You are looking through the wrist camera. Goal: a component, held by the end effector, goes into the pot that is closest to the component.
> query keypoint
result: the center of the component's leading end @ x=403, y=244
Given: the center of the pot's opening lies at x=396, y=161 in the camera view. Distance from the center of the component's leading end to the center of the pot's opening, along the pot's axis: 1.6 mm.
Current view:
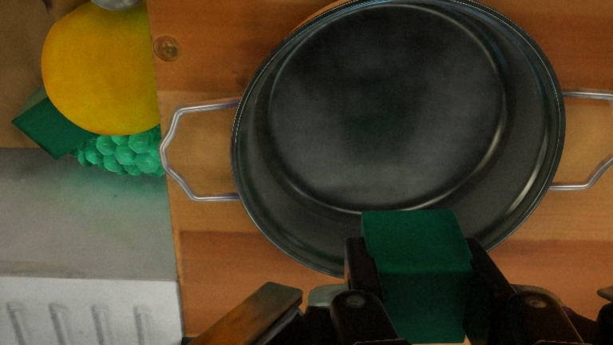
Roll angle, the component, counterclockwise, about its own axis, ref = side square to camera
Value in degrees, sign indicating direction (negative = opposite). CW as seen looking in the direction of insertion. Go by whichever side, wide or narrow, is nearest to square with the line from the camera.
-15
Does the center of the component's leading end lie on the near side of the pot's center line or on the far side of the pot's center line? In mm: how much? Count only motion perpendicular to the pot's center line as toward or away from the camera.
31 mm to the far side
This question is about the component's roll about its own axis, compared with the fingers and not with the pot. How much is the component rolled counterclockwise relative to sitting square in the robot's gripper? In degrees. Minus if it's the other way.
1
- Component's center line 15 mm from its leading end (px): x=411, y=276
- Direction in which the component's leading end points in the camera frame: [-0.01, -0.53, 0.85]
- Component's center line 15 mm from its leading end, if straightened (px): x=412, y=276
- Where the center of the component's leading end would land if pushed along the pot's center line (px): x=403, y=241
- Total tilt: 0°
